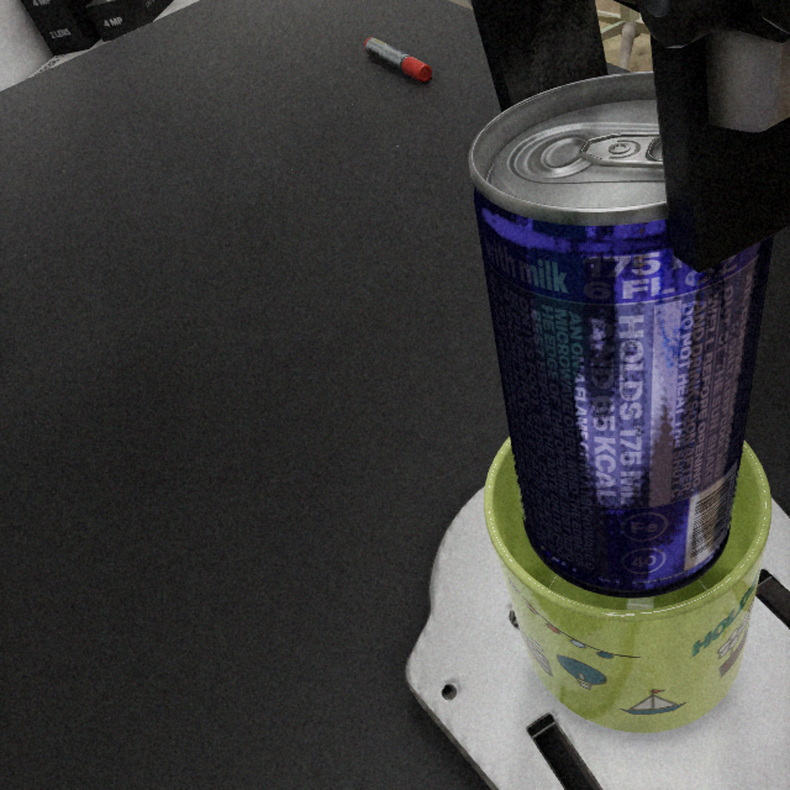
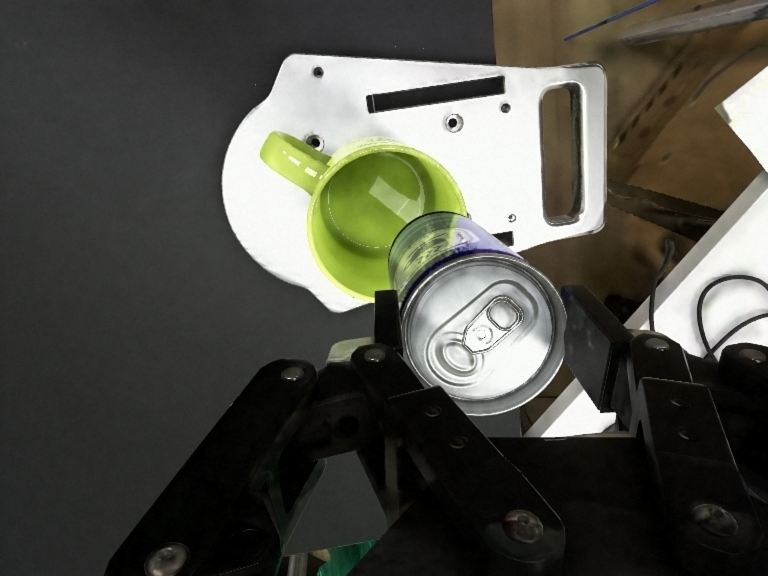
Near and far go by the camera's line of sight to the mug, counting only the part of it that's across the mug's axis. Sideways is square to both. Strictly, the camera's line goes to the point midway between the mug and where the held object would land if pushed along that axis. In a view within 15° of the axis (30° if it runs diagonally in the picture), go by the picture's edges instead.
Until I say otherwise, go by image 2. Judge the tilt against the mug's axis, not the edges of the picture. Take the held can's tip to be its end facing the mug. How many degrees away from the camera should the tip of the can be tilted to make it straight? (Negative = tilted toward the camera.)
-5°
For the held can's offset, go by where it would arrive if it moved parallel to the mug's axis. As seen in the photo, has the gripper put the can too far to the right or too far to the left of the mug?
It has put it too far to the right.
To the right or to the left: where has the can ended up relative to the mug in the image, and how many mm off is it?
To the right, 15.3 mm
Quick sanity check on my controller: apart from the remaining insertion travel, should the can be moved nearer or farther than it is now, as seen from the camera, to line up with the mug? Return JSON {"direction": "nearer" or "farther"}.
{"direction": "nearer"}
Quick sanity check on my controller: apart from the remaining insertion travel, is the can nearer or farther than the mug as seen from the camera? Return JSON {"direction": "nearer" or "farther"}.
{"direction": "farther"}
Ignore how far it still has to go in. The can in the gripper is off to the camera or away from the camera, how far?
Away from the camera, 21.4 mm.
